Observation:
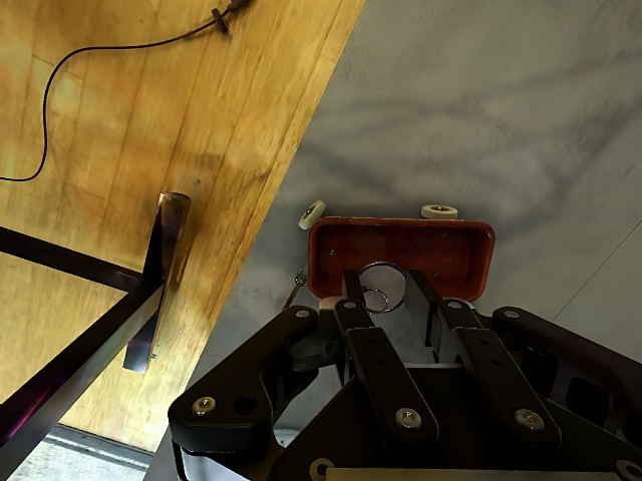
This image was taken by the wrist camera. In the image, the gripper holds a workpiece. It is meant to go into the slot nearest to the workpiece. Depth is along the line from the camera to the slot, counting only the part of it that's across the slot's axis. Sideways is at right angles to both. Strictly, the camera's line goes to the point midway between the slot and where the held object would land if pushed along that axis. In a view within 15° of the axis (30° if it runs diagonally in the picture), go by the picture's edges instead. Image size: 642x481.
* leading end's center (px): [378, 287]
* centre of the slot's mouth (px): [399, 263]
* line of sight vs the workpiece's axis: 32°
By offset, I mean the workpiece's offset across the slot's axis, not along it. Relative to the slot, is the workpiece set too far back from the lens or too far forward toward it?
Too far back from the lens, 2.8 mm.
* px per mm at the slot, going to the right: 1.8
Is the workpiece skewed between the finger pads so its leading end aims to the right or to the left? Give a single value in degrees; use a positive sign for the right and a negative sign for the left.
0
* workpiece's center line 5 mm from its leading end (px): [379, 292]
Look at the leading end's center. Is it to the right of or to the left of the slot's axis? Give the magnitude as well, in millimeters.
15.4 mm left
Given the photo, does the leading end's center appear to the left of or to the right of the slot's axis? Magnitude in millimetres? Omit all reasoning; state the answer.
15.4 mm left
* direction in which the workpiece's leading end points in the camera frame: [0.00, -0.38, 0.93]
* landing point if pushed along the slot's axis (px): [375, 278]
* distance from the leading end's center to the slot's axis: 15.6 mm
